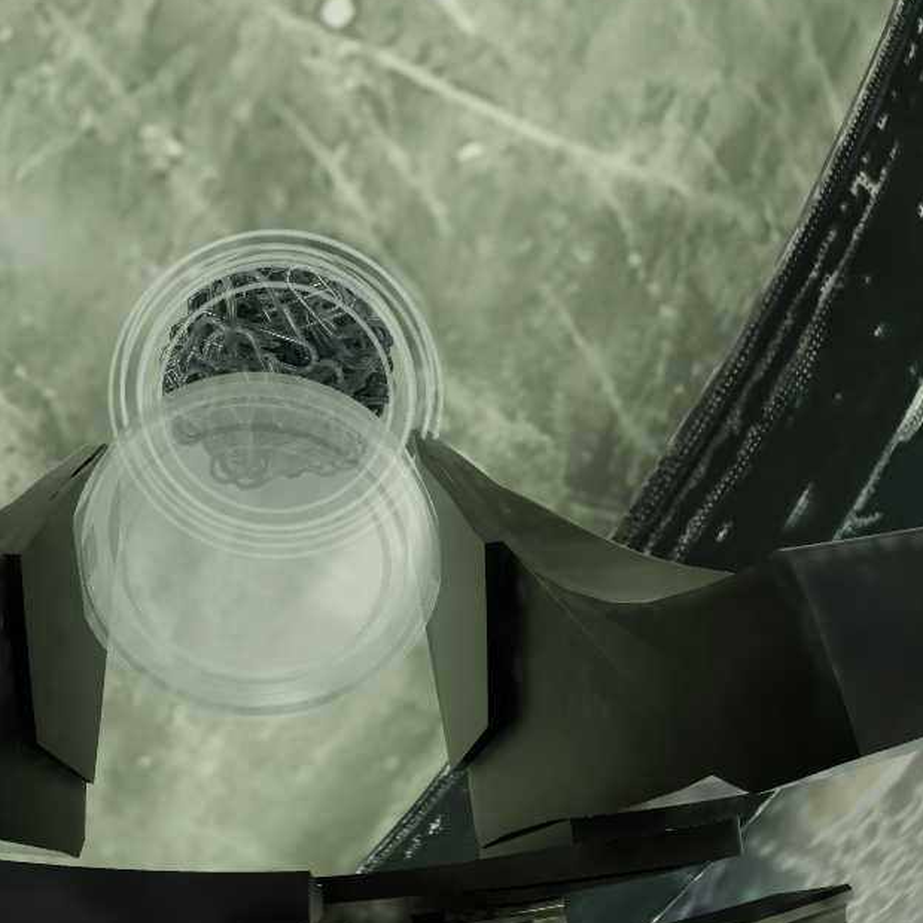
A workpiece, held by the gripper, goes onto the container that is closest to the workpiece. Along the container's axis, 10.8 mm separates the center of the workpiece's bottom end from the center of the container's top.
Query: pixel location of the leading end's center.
(257, 541)
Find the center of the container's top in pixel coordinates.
(274, 402)
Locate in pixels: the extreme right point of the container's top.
(413, 420)
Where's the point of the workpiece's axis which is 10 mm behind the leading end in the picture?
(255, 569)
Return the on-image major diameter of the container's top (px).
279
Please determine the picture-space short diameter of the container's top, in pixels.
269
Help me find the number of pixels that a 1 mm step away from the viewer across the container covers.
5.6
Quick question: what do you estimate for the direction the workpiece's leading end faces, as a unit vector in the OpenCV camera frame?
[0.00, -0.33, 0.94]
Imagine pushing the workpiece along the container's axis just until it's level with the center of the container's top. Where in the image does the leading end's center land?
(260, 519)
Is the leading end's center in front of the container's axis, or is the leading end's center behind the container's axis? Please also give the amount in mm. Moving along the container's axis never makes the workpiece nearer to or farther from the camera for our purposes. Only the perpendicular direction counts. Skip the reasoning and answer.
21.8 mm behind
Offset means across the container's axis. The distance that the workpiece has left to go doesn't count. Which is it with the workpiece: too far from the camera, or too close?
Too far from the camera, 21.8 mm.
